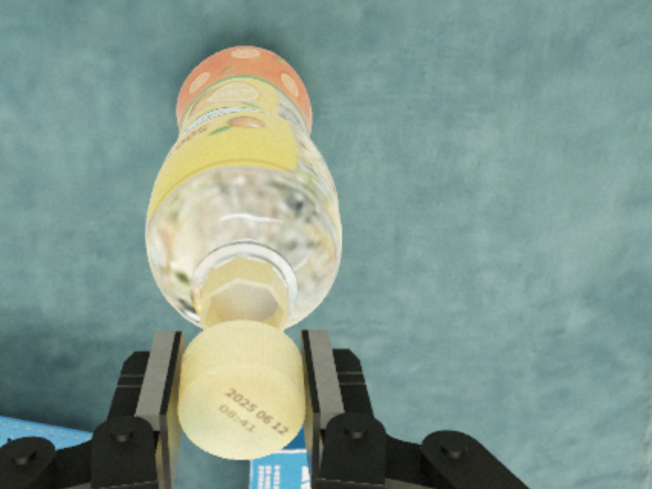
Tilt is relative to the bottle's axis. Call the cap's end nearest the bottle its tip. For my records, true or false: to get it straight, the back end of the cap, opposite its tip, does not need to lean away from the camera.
True
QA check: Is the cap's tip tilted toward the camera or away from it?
The tip is tilted 5.2° toward the camera.
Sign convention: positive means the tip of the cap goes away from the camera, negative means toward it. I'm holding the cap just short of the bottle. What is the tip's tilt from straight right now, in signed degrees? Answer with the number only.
-5.2
